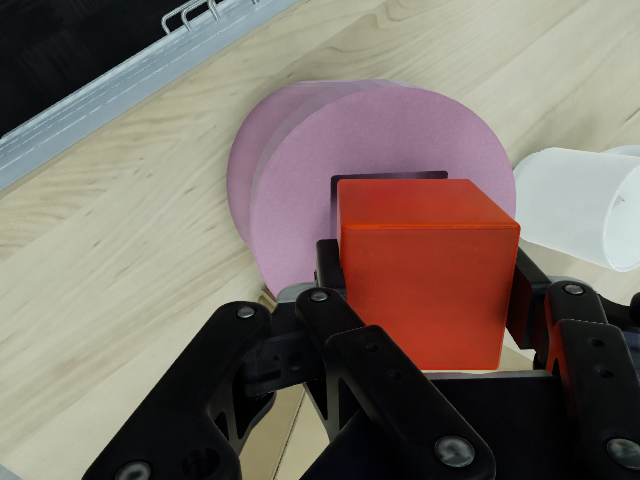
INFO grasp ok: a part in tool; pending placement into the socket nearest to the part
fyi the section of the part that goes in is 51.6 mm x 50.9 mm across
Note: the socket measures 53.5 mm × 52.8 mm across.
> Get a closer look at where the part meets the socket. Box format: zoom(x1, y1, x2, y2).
zoom(240, 130, 500, 390)
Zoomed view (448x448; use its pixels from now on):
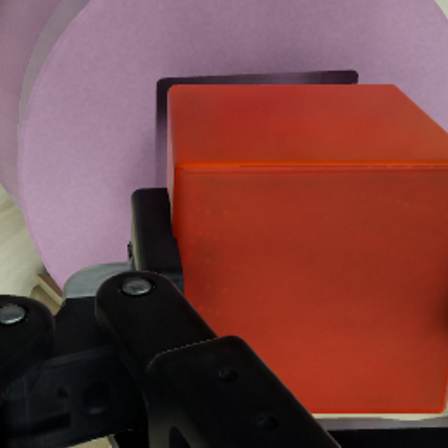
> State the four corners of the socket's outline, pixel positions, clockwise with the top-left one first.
(155, 78), (359, 69), (340, 249), (154, 261)
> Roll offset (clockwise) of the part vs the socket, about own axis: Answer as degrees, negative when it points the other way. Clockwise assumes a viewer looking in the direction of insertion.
0
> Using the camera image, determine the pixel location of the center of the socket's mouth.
(253, 168)
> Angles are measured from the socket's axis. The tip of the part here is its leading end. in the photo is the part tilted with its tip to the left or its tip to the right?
right
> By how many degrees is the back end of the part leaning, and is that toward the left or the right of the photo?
8°, toward the left.
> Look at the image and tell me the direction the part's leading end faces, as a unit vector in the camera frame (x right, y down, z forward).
[0.02, -0.37, 0.93]
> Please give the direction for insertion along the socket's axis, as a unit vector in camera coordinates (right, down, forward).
[-0.13, -0.40, 0.91]
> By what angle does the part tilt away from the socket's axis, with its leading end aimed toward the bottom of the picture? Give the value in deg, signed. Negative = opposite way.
+2
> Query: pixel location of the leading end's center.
(275, 189)
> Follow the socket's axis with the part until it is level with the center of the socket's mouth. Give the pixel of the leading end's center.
(245, 144)
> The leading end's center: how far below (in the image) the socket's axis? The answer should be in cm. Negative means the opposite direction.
-0.7
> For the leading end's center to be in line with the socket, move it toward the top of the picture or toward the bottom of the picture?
down
